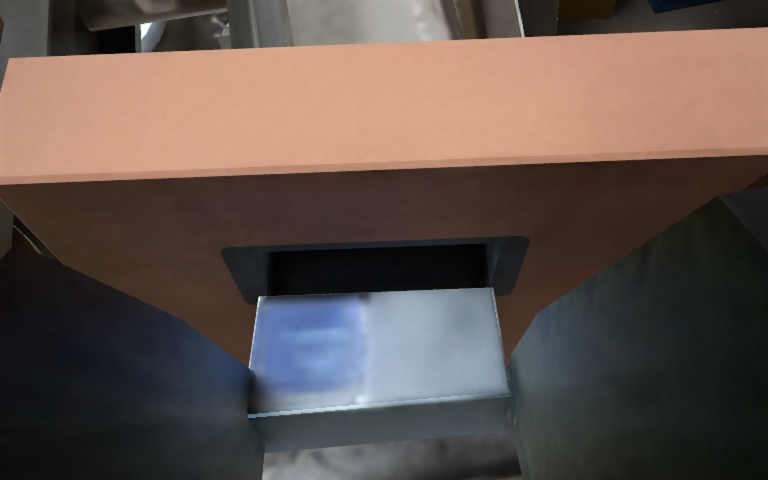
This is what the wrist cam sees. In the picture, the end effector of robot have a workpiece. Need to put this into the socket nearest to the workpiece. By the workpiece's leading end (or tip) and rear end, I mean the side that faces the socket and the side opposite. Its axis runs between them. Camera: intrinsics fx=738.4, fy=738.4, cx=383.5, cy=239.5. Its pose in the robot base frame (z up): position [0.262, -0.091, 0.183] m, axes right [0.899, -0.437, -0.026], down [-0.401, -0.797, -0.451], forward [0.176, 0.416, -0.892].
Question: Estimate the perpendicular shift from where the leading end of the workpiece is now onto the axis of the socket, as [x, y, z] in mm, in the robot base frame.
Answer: [0.0, 0.0, 0.1]
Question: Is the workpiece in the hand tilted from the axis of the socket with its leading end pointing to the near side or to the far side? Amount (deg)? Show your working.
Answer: Leading end at (377, 315)
10 mm back along its center line: (379, 389)
If it were straight, that would be at (379, 392)
The difference has a component of 2.6 px to the near side
At about 2.23 px/mm, that's 2.6 / 2.23 = 1.2 mm
Its rear end leans asin(1.2 / 10) = 7° that way, so its leading end points to the far side
Final answer: 7 degrees to the far side
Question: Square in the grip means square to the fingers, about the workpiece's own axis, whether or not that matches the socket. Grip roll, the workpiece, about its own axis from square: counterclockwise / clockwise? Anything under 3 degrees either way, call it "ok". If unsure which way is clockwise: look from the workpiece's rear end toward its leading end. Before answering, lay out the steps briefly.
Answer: Across its leading end, its midline runs from (266, 319) to (490, 311)
Square in the fingers, that would run from (266, 319) to (490, 310)
So it's rolled about 0°
Final answer: ok
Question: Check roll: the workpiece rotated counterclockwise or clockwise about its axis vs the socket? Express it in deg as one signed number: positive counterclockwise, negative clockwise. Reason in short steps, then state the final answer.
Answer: Across its leading end, its midline runs from (266, 319) to (490, 311)
Matched to the socket, that would run from (265, 318) to (490, 311)
So it's rolled about 1° counterclockwise
Final answer: 1
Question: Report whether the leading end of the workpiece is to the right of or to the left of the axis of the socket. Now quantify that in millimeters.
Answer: 0.0 mm
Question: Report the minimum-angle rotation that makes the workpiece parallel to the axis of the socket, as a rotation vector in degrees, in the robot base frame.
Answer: [6, -3, 0]
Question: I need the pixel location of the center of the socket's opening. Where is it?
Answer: (376, 273)
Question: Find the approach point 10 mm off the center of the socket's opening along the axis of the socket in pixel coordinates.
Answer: (379, 346)
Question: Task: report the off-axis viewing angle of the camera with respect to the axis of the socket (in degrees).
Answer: 66
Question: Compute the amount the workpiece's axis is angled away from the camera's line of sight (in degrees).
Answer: 62
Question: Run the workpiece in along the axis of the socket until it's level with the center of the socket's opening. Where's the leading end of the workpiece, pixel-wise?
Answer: (376, 273)
